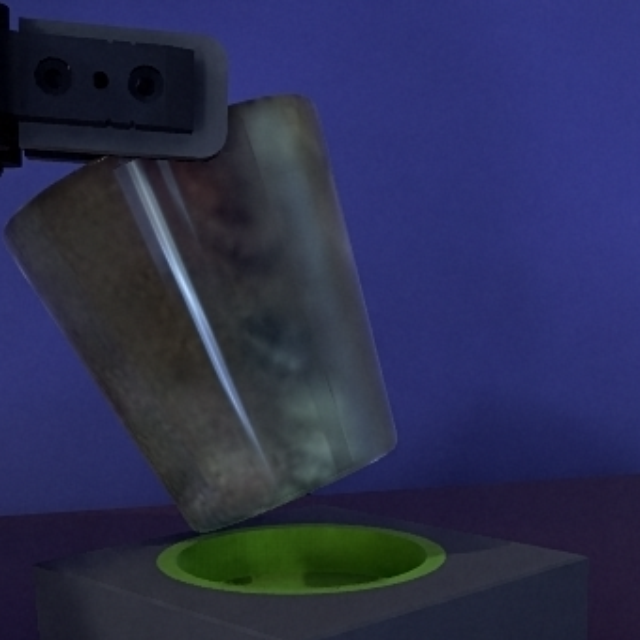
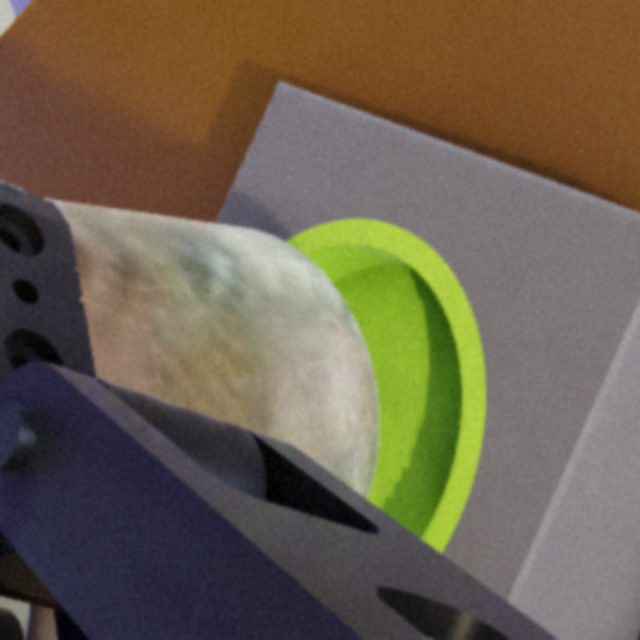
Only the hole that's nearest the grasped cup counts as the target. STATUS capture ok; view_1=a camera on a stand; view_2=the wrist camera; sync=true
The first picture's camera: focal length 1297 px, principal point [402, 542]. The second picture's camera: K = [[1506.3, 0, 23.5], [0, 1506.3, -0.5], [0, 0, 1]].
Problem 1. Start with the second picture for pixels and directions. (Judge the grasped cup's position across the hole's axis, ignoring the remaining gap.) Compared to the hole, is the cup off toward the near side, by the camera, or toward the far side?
Toward the near side, 1.1 mm.
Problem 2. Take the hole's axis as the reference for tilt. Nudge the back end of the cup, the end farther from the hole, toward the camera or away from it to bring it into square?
Away from it
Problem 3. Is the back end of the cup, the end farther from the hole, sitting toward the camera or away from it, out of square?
Toward the camera
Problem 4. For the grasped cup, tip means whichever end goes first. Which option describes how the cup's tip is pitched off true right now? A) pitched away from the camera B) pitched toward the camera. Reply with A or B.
A
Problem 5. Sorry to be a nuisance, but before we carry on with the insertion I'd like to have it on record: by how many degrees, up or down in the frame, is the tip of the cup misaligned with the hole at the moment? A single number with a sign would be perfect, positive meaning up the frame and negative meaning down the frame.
+21°
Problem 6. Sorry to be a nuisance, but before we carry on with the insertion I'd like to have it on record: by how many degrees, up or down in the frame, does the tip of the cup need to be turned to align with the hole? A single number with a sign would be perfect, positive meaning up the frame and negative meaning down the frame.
-21°
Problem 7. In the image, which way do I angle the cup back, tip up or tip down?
Tip down
